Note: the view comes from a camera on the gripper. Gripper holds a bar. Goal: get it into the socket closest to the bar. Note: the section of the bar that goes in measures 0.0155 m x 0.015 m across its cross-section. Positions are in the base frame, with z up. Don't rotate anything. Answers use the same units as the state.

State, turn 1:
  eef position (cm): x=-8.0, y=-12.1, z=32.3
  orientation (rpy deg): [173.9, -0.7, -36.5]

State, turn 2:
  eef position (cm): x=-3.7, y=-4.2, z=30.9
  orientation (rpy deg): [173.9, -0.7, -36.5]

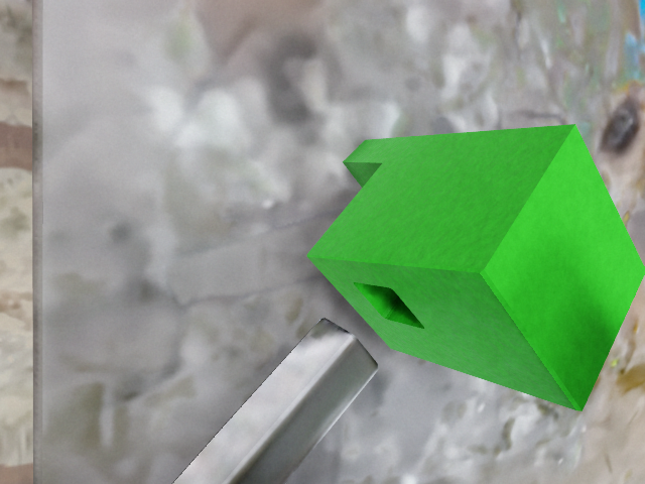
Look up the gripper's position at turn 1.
x=-8.0, y=-12.1, z=32.3
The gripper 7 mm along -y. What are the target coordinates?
x=-3.7, y=-4.9, z=30.9
